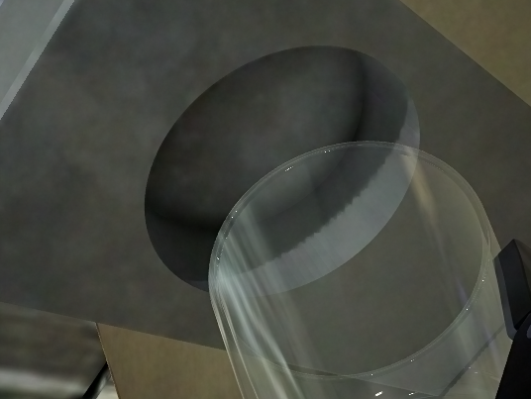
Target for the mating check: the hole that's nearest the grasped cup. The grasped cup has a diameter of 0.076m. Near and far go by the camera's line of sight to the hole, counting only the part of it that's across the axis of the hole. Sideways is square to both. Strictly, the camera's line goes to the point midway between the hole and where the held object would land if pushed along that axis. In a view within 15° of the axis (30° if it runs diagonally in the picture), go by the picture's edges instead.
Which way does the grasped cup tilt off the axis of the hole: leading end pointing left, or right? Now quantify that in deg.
9 degrees right
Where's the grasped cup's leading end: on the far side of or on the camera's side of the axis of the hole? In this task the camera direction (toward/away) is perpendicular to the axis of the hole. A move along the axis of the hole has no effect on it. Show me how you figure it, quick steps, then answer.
Leading end at [353, 270], hole at [292, 183]
Gap along the axis ≈ 17.4 mm
Pushed straight in, it lands at [324, 231]
Its miss has a component of 57.3 px away from the camera
Scale that way ≈ 2.57 px/mm
Offset = 57.3 / 2.57 = 22.3 mm
=> Far side
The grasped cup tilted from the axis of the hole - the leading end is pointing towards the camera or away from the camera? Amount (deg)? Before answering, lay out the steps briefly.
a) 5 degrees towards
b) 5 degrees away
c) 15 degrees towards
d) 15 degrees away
If it were straight, the grasped cup would be seen about 52° from end-on
It's seen about 37° from end-on
Its back end leans 52 - 37 = 15° towards the camera, so its leading end points away from the camera
=> d
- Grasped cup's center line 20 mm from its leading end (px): [370, 318]
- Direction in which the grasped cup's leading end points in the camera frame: [-0.16, -0.43, 0.89]
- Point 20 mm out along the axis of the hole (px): [326, 229]
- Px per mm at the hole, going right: 3.8
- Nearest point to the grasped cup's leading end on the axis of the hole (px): [321, 222]
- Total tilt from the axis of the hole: 18 degrees
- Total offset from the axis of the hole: 22.3 mm
